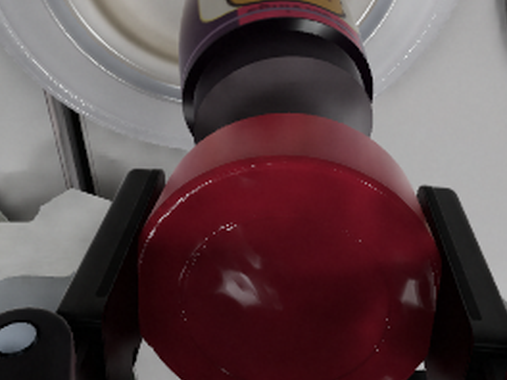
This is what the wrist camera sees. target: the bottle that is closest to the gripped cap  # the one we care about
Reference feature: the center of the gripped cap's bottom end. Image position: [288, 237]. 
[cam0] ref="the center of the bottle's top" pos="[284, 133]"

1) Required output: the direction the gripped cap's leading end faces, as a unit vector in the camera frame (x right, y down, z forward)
[0.06, -0.35, 0.94]
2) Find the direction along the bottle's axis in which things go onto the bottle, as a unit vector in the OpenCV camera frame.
[-0.09, -0.65, 0.76]
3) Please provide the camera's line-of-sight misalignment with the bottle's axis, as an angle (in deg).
41 degrees
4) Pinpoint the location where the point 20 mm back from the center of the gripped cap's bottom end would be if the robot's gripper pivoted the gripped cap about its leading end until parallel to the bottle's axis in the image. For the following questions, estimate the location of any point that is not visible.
[303, 333]
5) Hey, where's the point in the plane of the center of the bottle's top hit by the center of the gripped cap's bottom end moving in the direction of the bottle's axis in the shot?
[271, 127]
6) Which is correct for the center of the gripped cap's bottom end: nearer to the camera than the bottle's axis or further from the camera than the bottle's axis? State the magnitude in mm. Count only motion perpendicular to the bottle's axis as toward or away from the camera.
Nearer, 2 mm
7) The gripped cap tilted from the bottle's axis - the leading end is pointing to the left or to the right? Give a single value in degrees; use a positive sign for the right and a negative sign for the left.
6
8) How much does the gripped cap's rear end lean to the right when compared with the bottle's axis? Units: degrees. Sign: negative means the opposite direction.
-6
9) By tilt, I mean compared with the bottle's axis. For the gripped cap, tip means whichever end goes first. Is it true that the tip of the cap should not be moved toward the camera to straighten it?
No
